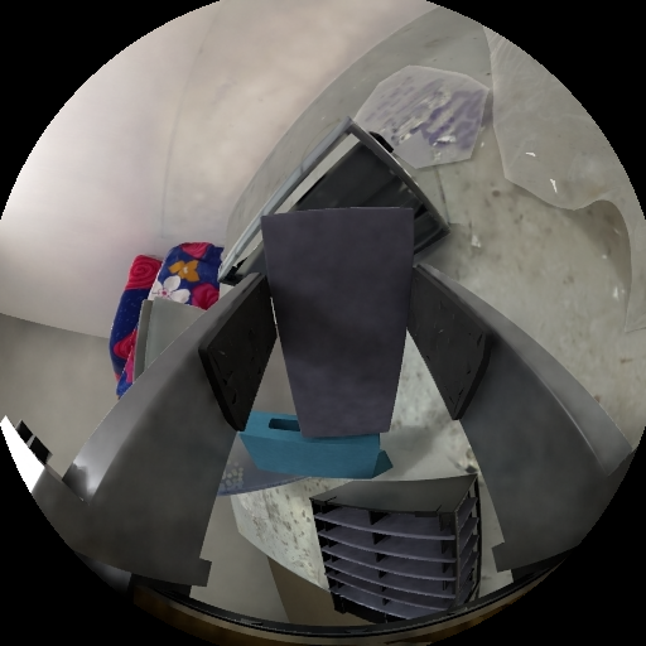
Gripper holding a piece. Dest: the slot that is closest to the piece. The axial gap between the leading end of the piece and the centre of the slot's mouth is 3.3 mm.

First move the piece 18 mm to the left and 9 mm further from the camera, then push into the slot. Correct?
No. Twist the piece 6 deg clockwise, as seen from its tail end. Then make that move, and push it straight in.

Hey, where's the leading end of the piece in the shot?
(345, 434)

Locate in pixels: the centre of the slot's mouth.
(312, 426)

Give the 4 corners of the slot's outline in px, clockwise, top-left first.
(271, 417), (358, 422), (358, 434), (267, 428)

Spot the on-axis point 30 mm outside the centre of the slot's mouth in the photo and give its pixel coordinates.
(307, 390)

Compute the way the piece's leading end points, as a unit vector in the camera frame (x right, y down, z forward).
[0.07, 0.87, 0.49]

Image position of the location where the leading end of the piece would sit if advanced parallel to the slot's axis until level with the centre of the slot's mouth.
(345, 437)

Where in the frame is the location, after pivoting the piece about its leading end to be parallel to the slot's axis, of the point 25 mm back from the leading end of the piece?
(346, 404)

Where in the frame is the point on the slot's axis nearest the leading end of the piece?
(312, 423)
